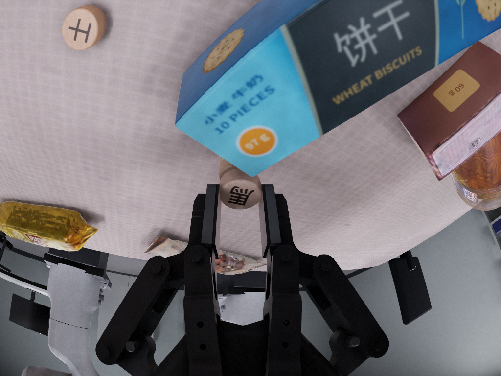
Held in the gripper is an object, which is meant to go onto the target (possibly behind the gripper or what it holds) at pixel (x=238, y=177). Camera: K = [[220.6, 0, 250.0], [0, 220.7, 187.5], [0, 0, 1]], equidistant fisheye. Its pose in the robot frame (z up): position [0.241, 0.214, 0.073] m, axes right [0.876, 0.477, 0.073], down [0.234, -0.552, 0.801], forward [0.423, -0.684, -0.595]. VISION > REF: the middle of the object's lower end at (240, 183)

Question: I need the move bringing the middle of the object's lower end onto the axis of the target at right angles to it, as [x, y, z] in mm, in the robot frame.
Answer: [0.6, -2.6, 0.0]
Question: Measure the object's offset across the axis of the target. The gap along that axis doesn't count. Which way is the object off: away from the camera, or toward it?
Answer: toward
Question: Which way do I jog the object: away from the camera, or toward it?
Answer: away
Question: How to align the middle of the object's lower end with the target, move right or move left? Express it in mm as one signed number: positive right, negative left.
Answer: -0.7
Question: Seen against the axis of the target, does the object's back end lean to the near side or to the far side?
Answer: Near side
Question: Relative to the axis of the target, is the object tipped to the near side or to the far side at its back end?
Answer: Near side
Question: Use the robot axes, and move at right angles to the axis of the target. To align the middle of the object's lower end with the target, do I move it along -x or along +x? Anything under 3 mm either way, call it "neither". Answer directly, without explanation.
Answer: neither
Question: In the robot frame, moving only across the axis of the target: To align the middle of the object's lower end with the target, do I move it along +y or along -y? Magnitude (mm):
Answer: 2.6 mm -y
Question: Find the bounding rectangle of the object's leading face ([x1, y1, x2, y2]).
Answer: [219, 167, 260, 197]
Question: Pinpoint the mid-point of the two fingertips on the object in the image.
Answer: (240, 202)
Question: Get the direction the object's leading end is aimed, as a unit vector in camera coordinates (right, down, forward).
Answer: [-0.05, -0.69, 0.72]
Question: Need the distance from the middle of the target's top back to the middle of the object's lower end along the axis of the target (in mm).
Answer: 6.5
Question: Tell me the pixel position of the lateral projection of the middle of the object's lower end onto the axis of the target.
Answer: (239, 186)
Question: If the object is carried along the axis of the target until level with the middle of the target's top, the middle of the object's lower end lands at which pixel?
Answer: (239, 175)
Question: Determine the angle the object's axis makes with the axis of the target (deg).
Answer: 9
